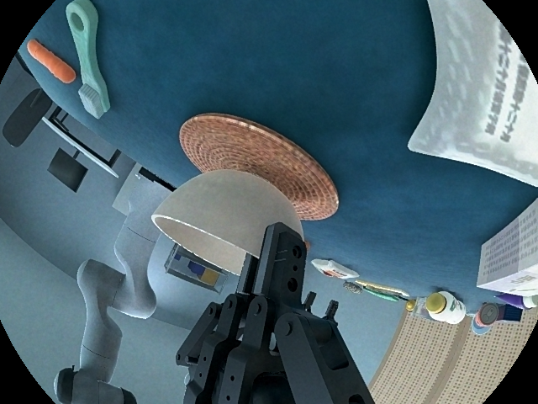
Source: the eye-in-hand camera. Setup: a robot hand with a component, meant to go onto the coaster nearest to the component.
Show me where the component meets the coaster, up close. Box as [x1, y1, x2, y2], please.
[130, 0, 450, 320]
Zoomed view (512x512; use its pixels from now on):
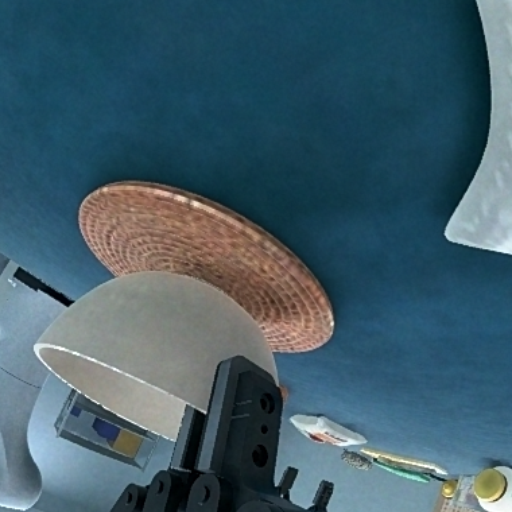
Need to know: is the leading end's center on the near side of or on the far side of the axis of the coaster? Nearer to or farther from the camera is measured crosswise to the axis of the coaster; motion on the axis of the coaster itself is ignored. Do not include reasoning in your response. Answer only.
Near side
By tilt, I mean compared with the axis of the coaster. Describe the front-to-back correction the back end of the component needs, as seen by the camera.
Leaning away from the camera
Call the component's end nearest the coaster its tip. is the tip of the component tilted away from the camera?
yes
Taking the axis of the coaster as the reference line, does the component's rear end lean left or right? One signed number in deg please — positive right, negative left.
+1
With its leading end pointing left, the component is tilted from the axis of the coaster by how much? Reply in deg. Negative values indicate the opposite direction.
+1
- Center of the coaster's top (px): (194, 290)
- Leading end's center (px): (198, 307)
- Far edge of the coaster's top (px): (180, 321)
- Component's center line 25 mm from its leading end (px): (179, 346)
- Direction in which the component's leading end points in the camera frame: [0.35, -0.81, 0.48]
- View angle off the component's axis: 61 degrees
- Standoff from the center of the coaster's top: 12.3 mm
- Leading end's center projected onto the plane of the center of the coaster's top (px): (208, 288)
